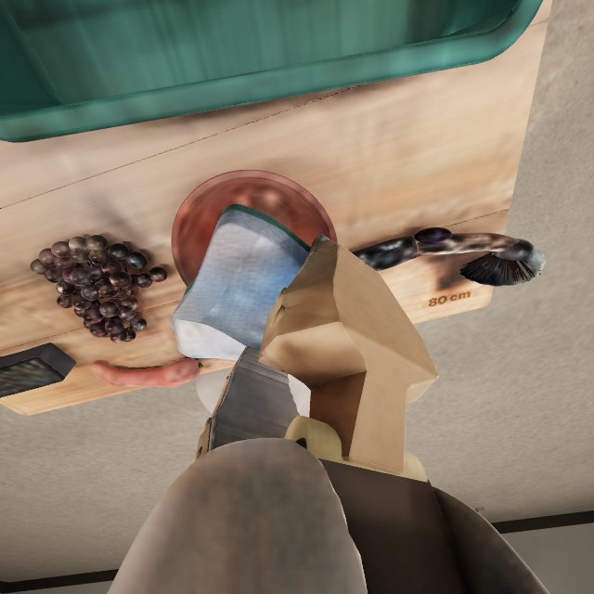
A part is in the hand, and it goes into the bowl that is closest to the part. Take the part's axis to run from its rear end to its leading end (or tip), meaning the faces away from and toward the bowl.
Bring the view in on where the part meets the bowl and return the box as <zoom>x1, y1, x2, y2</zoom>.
<zoom>120, 10, 470, 360</zoom>
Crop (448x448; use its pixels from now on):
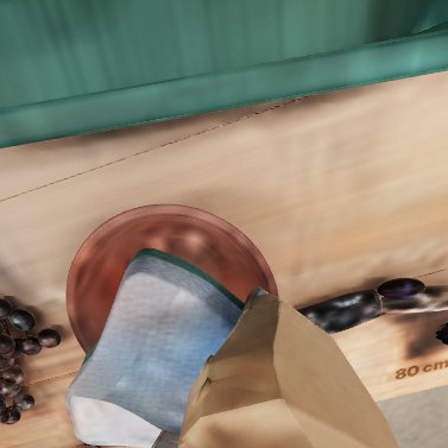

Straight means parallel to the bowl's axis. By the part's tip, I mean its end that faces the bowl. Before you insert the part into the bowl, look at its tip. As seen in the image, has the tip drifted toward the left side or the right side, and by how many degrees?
The left side, 2 degrees

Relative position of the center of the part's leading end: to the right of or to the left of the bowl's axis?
Right

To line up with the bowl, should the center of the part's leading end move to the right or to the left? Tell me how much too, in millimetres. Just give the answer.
28 mm left

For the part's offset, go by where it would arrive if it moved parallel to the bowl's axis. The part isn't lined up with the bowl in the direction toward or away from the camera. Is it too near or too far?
Too near

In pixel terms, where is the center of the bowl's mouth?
x=176, y=322

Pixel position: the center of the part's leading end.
x=222, y=357

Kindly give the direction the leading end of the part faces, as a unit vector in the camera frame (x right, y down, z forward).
[-0.08, -0.61, 0.79]

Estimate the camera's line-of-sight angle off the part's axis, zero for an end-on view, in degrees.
36

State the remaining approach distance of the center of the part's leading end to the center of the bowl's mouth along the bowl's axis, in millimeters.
69 mm

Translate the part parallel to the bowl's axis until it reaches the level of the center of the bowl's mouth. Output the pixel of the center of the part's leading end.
x=217, y=299

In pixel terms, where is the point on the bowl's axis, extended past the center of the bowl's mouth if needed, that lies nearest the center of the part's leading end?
x=167, y=384

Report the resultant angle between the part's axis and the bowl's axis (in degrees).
2
